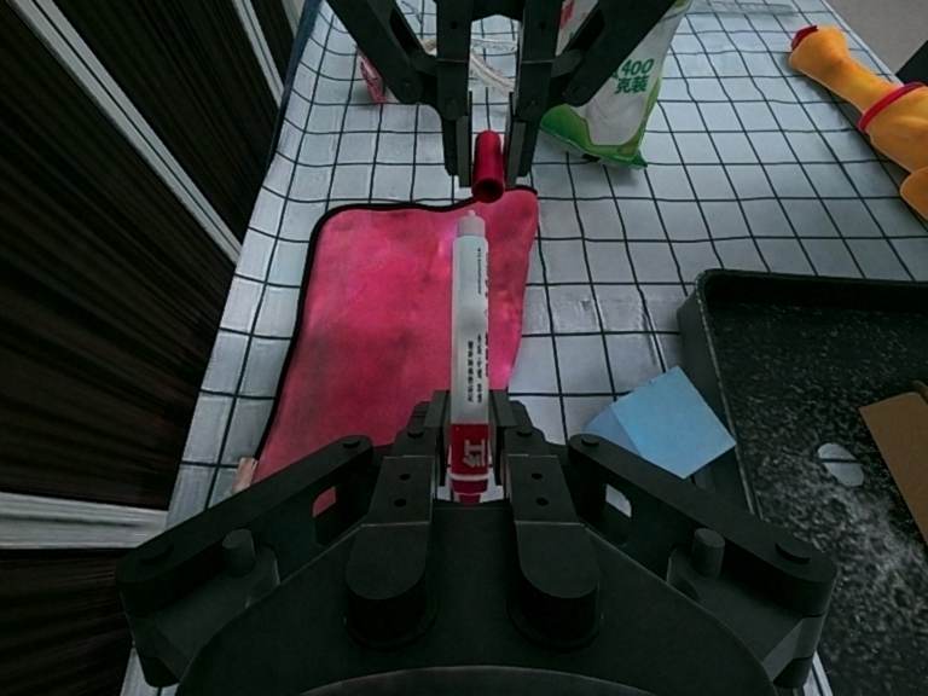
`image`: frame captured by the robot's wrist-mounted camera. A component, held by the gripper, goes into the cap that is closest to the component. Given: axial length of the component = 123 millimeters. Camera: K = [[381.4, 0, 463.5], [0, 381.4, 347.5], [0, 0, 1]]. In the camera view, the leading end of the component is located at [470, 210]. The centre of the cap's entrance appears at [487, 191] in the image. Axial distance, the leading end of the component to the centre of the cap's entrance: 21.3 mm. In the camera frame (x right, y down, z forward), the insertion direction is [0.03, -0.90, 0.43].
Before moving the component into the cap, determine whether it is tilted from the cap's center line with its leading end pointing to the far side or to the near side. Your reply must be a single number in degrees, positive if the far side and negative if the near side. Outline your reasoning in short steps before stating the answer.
If it were straight, the component would be seen about 45° from end-on
It's seen about 60° from end-on
Its back end leans 60 - 45 = 15° to the far side, so its leading end points to the near side
Answer: -15

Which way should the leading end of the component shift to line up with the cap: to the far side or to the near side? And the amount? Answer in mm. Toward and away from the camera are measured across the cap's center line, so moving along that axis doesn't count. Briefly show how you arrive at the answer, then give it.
Leading end at [470, 210], cap at [487, 191]
Gap along the axis ≈ 21.3 mm
Pushed straight in, it lands at [471, 176]
Its miss has a component of 14.8 px to the near side
Scale that way ≈ 1.72 px/mm
Offset = 14.8 / 1.72 = 8.6 mm
Answer: Far side, 8.6 mm

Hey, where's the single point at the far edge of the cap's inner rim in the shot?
[487, 202]
